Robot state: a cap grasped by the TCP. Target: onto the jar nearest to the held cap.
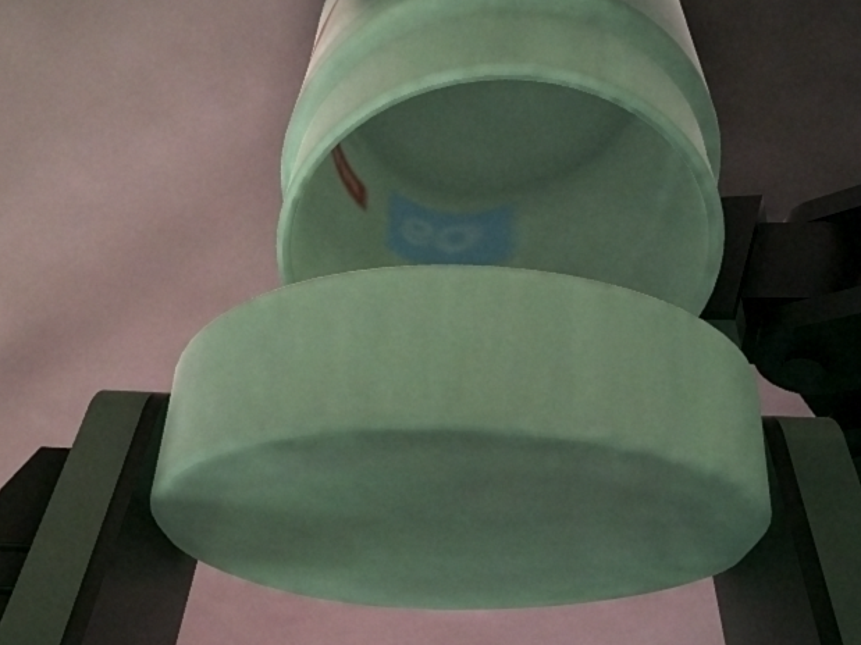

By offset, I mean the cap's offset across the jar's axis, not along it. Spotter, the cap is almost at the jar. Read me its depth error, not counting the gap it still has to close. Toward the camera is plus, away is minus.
-5.4 mm

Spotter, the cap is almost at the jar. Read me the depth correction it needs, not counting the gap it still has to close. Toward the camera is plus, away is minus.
+5.4 mm

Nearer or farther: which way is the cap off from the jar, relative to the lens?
Farther

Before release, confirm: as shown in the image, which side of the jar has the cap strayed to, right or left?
Left

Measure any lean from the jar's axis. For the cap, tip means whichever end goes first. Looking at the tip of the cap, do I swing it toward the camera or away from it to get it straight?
Away
